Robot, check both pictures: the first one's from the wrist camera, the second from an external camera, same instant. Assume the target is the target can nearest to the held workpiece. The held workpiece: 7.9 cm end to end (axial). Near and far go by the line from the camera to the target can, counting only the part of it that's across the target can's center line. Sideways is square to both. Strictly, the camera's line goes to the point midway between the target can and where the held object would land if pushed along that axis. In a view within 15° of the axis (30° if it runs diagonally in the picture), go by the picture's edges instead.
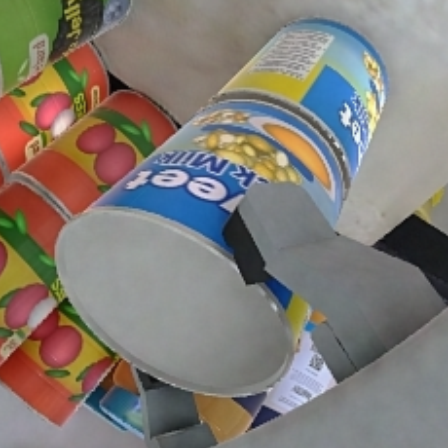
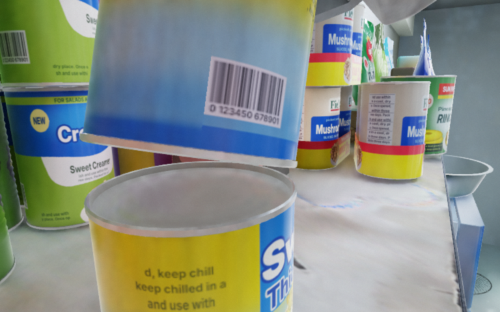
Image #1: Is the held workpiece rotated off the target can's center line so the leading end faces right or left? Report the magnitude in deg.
left, 1°

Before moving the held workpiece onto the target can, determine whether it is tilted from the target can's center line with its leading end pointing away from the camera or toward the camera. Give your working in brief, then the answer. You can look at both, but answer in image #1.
If it were straight, the held workpiece would be seen about 52° from end-on
It's seen about 37° from end-on
Its back end leans 52 - 37 = 15° toward the camera, so its leading end points away from the camera
=> away
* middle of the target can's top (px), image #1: [266, 165]
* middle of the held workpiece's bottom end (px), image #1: [253, 183]
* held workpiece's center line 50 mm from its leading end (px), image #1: [203, 259]
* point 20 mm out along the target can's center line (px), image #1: [244, 196]
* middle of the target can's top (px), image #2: [195, 185]
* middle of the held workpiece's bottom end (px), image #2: [194, 154]
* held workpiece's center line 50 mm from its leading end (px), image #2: [211, 18]
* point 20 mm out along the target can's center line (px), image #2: [192, 132]
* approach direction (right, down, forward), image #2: [0.02, 0.97, 0.23]
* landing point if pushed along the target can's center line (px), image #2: [196, 185]
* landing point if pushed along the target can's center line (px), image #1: [266, 165]
